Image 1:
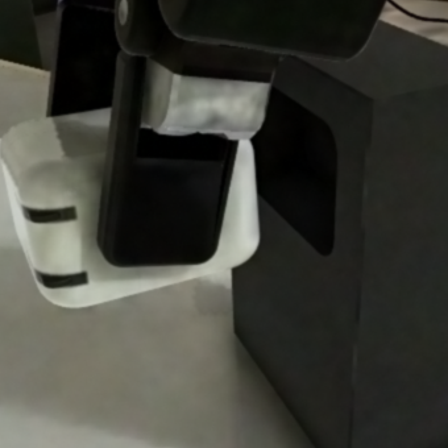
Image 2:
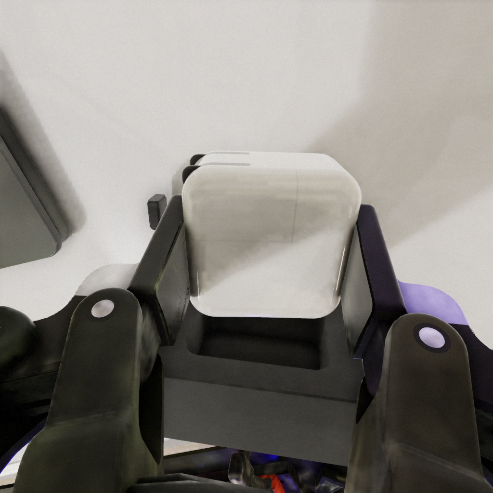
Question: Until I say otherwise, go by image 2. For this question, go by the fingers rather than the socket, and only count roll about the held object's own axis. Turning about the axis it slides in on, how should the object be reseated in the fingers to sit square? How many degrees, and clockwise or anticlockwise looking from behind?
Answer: 6 degrees clockwise

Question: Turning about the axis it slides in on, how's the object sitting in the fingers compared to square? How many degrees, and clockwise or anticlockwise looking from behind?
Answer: 6 degrees anticlockwise

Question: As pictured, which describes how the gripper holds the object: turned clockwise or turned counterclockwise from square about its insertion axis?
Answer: It's held turned counterclockwise from square.

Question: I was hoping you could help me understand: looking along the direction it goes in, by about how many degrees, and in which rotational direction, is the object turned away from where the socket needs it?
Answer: 8° counterclockwise
